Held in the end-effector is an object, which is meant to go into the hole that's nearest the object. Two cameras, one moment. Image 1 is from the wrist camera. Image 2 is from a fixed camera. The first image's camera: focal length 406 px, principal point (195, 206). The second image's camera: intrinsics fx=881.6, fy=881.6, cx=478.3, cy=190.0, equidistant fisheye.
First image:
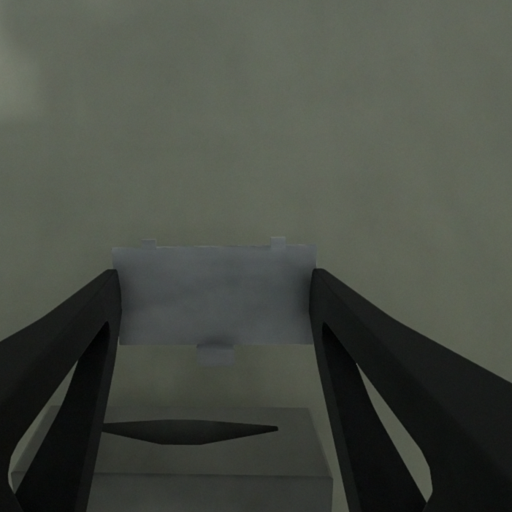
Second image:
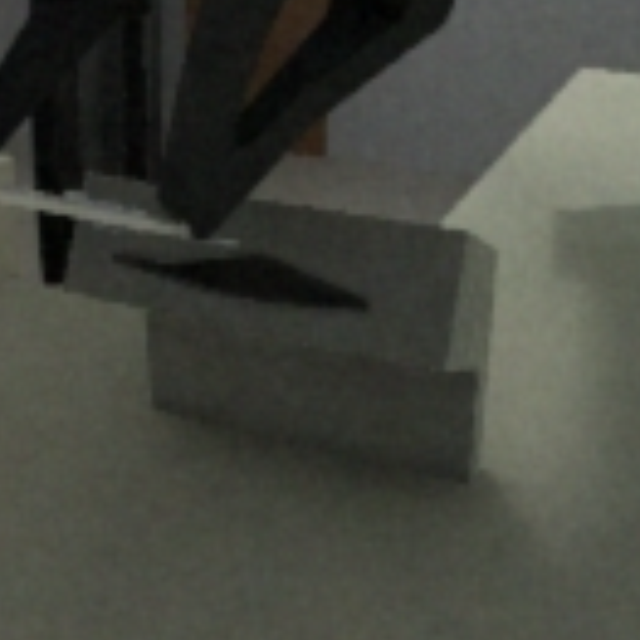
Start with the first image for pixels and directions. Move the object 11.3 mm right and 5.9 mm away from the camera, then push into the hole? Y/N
No. That move goes the wrong way. Move the object 11.3 mm left and 5.9 mm away from the camera. Then slide it straight in.
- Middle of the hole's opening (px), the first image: (181, 431)
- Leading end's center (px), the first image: (215, 362)
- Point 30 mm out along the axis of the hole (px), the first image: (178, 349)
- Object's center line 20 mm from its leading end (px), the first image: (214, 300)
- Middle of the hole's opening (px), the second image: (232, 272)
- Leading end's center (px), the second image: (119, 219)
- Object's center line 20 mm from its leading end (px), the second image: (58, 200)
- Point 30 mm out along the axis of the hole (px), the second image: (161, 256)
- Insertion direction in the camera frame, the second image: [0.18, 0.18, 0.97]
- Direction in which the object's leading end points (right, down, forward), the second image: [0.17, 0.19, 0.97]
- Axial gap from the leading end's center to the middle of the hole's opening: 29.2 mm
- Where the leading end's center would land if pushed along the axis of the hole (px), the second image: (191, 239)
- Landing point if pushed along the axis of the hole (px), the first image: (217, 444)

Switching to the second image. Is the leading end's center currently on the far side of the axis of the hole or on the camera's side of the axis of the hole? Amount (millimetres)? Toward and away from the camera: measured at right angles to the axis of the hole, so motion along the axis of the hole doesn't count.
Far side, 11.9 mm

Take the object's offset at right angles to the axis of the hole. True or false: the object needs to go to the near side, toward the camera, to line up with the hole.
True
